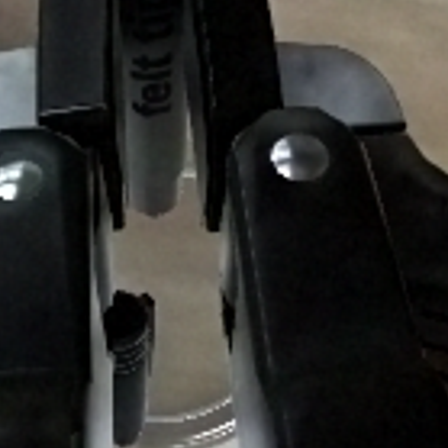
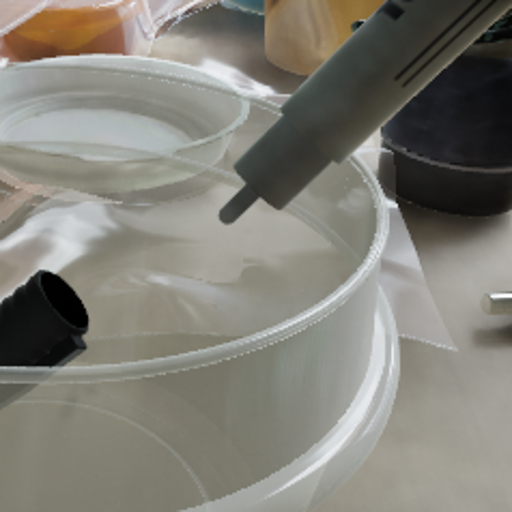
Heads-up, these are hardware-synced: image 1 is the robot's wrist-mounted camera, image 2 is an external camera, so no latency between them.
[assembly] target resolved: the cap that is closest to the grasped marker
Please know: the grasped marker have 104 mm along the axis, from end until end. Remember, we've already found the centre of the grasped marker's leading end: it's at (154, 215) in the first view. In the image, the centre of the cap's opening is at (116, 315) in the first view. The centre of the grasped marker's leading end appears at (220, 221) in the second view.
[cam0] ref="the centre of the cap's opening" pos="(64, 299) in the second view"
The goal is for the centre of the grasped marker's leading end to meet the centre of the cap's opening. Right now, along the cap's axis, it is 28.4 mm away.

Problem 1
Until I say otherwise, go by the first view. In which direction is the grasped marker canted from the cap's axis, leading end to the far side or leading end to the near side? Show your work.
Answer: Leading end at (154, 215)
30 mm back along its center line: (151, 104)
If it were straight, that would be at (153, 87)
The difference has a component of 16.0 px to the near side
At about 4.66 px/mm, that's 16.0 / 4.66 = 3.4 mm
Its tail end leans asin(3.4 / 30) = 7° that way, so its leading end points to the far side
=> Far side
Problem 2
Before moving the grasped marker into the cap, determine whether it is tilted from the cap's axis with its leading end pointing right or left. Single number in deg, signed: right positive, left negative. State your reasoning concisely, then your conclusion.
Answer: Leading end at (154, 215)
30 mm back along its center line: (151, 104)
If it were straight, that would be at (153, 87)
The difference has a component of 2.9 px left
At about 6.84 px/mm, that's 2.9 / 6.84 = 0.4 mm
Its tail end leans asin(0.4 / 30) = 1° that way, so its leading end points right
=> 1
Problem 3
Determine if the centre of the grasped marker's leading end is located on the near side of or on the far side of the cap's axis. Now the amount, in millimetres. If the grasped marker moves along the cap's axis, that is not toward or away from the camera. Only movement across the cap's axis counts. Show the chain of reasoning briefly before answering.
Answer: The first view: leading end at (154, 215), cap at (116, 315)
The second view: leading end at (220, 221), cap at (64, 299)
Let g be the gap along the axis, d the offset away from the first view's camera, and s the offset to the right in the first view
s ≈ 7.6 mm
In the first view it looks 16.4 mm out along the axis: 0.54 g + 0.84 d - 0.03 s = 16.4
In the second view it looks 24.0 mm out along the axis: 0.92 g + 0.2 d - 0.33 s = 24.0
Solving: g = 28.5 mm, d = 1.5 mm
=> Far side, 1.5 mm
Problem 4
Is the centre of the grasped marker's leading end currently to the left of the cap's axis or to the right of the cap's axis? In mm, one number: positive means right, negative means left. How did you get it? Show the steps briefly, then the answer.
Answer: Leading end at (154, 215), cap at (116, 315)
Gap along the axis ≈ 28.4 mm
Pushed straight in, it lands at (155, 307)
Its miss has a component of 39.2 px right
Scale that way ≈ 5.12 px/mm
Offset = 39.2 / 5.12 = 7.7 mm
=> 7.7
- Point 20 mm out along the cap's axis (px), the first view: (112, 253)
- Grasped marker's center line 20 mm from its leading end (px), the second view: (326, 119)
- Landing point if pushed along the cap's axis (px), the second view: (74, 336)
